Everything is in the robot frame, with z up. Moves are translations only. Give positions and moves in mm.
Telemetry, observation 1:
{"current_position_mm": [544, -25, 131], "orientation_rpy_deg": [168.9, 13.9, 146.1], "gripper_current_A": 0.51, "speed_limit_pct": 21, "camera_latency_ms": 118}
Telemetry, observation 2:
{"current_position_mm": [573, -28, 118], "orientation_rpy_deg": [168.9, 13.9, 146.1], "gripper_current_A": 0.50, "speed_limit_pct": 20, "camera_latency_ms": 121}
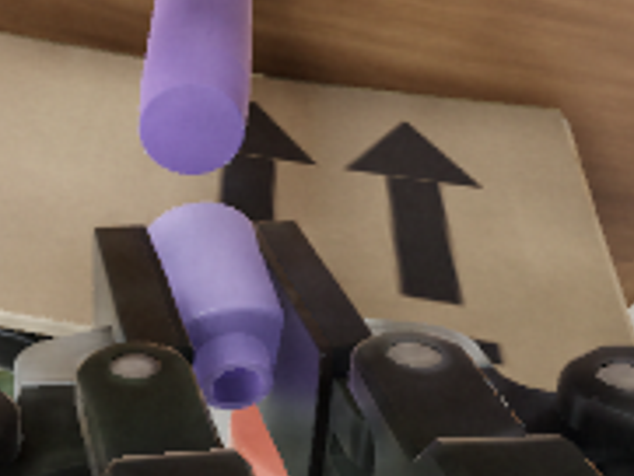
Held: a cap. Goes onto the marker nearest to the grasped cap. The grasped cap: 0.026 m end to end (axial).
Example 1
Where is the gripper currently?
[573, -28, 118]

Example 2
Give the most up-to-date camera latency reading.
121 ms

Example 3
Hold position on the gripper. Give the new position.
[573, -28, 118]

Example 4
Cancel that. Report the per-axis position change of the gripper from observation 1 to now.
[29, -3, -13]
